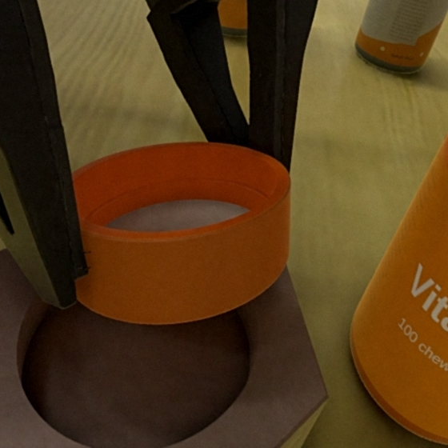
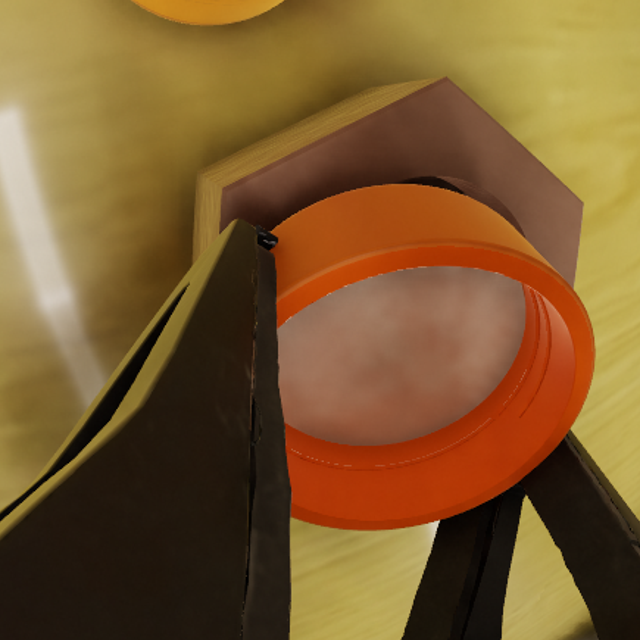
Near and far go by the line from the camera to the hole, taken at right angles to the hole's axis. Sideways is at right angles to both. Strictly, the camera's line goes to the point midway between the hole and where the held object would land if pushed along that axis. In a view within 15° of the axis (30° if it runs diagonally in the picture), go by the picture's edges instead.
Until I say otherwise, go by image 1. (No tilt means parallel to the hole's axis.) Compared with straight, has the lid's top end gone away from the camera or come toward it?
Away

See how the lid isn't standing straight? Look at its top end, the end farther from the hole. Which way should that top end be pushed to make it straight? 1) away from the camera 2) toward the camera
2

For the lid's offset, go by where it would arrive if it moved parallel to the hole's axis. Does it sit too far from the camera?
Yes.

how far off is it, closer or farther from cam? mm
farther, 12 mm

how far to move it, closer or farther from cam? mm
closer, 12 mm

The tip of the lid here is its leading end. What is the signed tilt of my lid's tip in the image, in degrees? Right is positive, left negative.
10°

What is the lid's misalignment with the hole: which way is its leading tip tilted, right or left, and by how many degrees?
Right, 10 degrees

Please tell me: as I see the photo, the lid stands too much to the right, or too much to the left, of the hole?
Too much to the right
